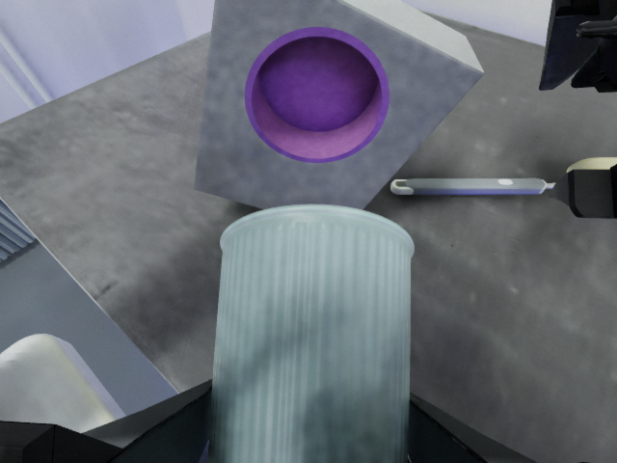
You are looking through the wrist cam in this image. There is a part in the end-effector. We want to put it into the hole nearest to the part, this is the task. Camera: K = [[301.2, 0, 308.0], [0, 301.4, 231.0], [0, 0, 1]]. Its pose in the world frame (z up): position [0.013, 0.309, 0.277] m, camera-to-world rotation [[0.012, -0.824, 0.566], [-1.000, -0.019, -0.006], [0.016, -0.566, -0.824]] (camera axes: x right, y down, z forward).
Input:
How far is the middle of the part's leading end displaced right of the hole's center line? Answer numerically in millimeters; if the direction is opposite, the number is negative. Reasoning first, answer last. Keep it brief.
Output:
Leading end at (315, 251), hole at (315, 108)
Gap along the axis ≈ 107.7 mm
Pushed straight in, it lands at (323, 108)
Its miss has a component of 7.5 px right
Scale that way ≈ 1.54 px/mm
Offset = 7.5 / 1.54 = 4.9 mm
Final answer: 4.9
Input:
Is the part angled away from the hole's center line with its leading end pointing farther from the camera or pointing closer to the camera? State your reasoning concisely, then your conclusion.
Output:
If it were straight, the part would be seen about 59° from end-on
It's seen about 68° from end-on
Its rear end leans 68 - 59 = 9° farther from the camera, so its leading end points closer to the camera
Final answer: Closer
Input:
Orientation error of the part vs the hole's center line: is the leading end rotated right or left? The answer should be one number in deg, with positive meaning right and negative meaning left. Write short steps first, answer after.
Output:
Leading end at (315, 251)
50 mm back along its center line: (309, 376)
If it were straight, that would be at (308, 374)
The difference has a component of 2.1 px right
At about 2.76 px/mm, that's 2.1 / 2.76 = 0.8 mm
Its rear end leans asin(0.8 / 50) = 1° that way, so its leading end points left
Final answer: -1
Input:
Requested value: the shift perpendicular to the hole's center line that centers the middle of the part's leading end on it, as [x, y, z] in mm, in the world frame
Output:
[0.2, 4.9, 0.1]
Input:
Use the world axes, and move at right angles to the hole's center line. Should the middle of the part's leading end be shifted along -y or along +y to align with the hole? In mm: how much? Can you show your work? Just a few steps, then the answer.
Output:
Move right ≈ -4.9 mm, along [-0.05, -1.00, -0.02]
Move farther from the camera ≈ 0.0 mm, along [0.00, 0.02, -1.00]
y: -4.9 × -1.0 + 0.0 × 0.02 = 4.9 mm
Final answer: +y, 4.9 mm
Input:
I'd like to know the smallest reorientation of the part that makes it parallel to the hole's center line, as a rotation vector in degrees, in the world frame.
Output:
[0, 8, -1]
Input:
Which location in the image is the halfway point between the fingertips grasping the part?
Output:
(308, 398)
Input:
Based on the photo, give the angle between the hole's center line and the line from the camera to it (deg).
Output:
33 degrees
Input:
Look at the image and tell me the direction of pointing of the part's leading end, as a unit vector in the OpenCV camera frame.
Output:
[0.05, -0.90, 0.44]
